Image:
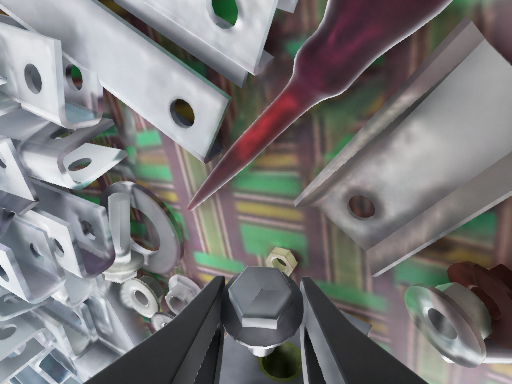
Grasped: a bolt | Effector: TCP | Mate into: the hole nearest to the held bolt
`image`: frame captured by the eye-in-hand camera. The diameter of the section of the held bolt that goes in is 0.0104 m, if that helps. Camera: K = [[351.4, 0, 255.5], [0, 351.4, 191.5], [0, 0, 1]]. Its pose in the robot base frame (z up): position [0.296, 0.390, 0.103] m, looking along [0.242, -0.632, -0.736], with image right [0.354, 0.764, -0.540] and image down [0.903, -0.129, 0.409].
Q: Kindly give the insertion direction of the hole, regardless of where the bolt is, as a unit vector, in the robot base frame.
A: [0.91, -0.42, 0.00]
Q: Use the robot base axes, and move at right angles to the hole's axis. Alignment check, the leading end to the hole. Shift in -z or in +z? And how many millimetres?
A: -z, 3.6 mm
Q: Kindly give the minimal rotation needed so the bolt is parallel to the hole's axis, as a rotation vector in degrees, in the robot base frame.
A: [-6, -13, 8]
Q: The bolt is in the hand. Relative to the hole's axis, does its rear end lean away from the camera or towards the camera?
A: Towards
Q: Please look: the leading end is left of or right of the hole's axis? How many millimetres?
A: Left, 7.0 mm
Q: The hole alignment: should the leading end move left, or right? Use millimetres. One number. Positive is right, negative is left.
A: 7.0
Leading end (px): (261, 342)
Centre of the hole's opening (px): (280, 360)
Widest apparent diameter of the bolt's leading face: 30 px
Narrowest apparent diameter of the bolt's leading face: 29 px
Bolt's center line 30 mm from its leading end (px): (261, 300)
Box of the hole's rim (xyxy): [261, 343, 300, 378]
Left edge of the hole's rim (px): (261, 359)
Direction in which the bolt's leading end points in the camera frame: [0.01, 0.71, 0.71]
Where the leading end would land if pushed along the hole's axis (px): (261, 359)
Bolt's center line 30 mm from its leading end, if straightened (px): (262, 277)
